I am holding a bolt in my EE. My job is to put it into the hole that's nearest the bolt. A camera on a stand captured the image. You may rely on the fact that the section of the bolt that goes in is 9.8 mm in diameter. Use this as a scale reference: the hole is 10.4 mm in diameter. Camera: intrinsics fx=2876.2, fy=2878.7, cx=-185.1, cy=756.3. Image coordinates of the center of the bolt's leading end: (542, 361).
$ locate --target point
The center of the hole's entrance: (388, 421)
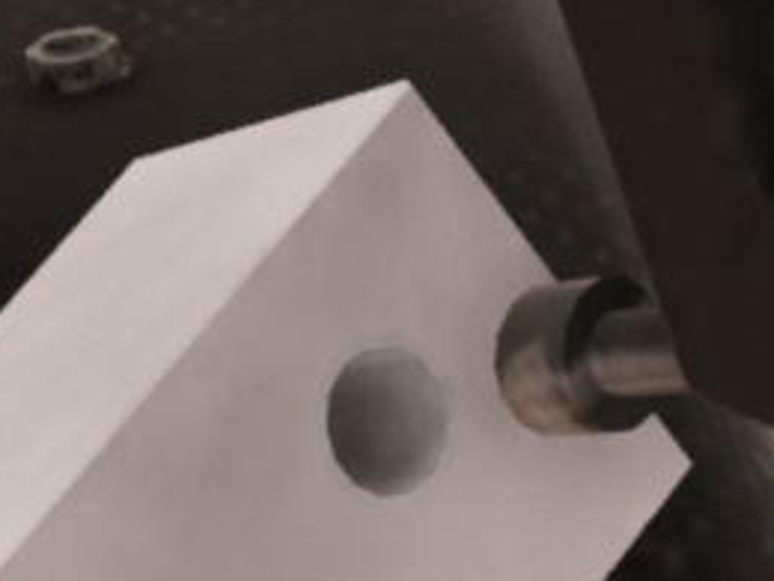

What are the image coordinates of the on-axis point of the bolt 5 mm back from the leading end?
(604, 355)

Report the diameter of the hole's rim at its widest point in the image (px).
151

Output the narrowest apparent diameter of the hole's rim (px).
120

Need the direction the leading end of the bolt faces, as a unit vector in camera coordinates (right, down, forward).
[-0.56, -0.05, 0.83]

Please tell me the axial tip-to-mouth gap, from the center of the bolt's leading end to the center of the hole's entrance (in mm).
14.4

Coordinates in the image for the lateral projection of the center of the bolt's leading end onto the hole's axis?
(532, 402)

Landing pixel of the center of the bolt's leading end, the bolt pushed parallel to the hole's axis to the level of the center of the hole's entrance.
(397, 382)

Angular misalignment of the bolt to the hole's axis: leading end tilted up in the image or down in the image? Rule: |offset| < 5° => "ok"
ok

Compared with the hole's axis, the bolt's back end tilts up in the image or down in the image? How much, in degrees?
2.6° down

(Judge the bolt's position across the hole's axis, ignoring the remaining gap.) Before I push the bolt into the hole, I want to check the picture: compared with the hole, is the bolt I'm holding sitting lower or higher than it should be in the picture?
higher

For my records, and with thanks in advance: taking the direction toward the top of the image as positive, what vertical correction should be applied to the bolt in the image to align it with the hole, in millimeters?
-2.5 mm

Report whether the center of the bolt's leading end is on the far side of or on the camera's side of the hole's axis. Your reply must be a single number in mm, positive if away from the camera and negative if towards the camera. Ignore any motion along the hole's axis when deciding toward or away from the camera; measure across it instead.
+1.2

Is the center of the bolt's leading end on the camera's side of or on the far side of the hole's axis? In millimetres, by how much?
1.2 mm to the far side

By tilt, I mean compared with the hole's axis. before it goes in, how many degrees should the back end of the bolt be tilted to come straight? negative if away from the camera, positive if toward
+6.7°

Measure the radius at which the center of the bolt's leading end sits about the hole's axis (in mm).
2.8
